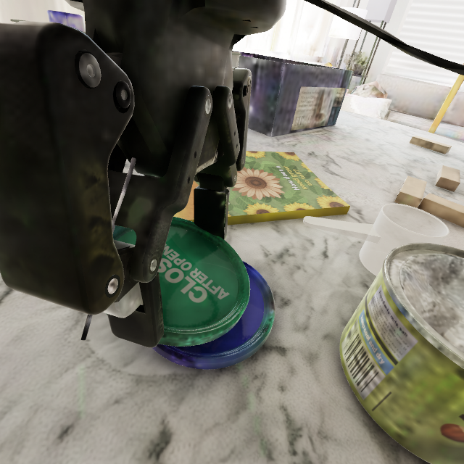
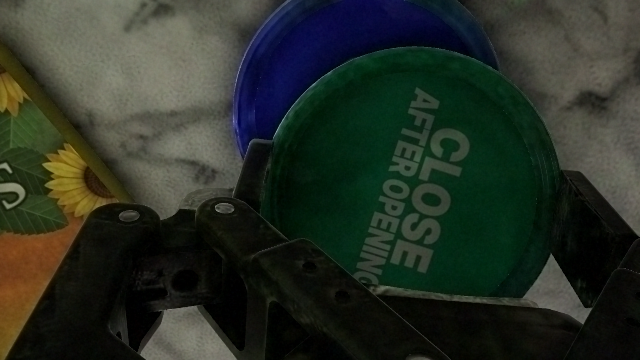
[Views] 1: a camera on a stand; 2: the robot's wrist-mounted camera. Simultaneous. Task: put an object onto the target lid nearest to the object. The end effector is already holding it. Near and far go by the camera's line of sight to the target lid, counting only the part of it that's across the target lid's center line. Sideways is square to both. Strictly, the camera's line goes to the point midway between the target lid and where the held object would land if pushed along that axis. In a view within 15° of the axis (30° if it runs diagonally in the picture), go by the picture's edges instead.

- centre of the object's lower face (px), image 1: (175, 273)
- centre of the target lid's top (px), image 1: (208, 294)
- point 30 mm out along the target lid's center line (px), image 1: (212, 259)
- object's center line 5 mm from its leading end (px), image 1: (178, 267)
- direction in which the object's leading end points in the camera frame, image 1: [-0.39, 0.74, 0.55]
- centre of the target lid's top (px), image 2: (370, 118)
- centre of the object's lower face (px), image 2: (408, 198)
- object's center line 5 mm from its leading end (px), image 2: (412, 201)
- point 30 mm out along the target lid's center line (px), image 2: (388, 151)
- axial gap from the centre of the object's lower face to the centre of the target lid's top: 2.12 cm
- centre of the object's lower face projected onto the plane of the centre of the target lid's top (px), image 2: (395, 171)
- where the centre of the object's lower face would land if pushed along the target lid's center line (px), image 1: (175, 297)

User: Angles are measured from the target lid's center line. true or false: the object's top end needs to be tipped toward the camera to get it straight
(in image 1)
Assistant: false

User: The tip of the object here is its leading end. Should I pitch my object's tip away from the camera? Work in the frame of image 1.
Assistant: No.

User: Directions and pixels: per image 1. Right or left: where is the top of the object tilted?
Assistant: right

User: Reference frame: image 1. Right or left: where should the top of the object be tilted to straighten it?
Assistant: left

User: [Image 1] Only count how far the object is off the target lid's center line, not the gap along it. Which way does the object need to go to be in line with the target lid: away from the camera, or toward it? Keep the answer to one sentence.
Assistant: It needs to go away from the camera.
